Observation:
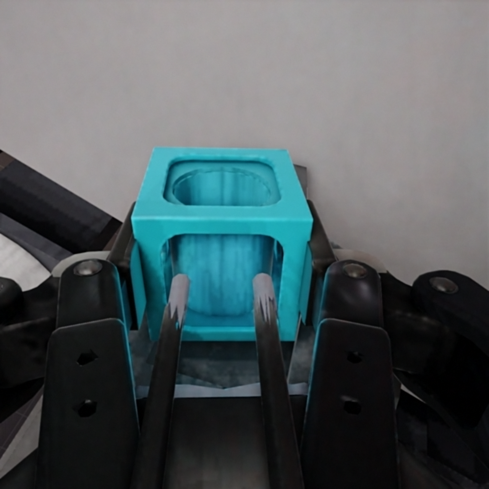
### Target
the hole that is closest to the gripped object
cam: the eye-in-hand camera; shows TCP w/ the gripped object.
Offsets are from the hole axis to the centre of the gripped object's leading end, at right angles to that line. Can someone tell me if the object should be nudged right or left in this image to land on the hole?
It should be nudged right.

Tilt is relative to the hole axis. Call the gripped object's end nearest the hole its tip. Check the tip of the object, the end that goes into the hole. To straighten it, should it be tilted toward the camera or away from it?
Away from it

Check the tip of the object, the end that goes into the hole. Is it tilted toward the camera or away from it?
Toward the camera

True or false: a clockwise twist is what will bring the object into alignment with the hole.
True

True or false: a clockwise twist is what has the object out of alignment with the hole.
False

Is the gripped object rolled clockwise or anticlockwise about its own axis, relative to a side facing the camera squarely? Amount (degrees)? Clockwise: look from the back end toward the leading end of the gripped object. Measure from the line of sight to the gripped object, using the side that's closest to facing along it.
anticlockwise, 1 deg

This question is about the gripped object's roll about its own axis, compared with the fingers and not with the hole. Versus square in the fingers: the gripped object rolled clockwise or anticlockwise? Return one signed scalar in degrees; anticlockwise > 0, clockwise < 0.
+1

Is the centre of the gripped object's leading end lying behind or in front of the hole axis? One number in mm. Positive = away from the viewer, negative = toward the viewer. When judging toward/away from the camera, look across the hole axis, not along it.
+7

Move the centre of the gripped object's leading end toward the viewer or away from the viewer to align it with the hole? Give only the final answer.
toward
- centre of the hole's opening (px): [232, 322]
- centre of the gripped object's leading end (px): [222, 292]
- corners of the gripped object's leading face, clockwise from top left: [165, 254], [277, 252], [295, 341], [149, 345]
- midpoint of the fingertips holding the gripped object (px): [222, 224]
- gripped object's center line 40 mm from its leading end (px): [221, 191]
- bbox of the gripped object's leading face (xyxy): [149, 252, 295, 345]
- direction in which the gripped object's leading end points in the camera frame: [-0.03, 0.82, 0.58]
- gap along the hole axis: 8 mm
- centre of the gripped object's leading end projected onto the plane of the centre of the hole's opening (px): [222, 305]
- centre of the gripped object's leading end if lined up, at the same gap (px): [232, 310]
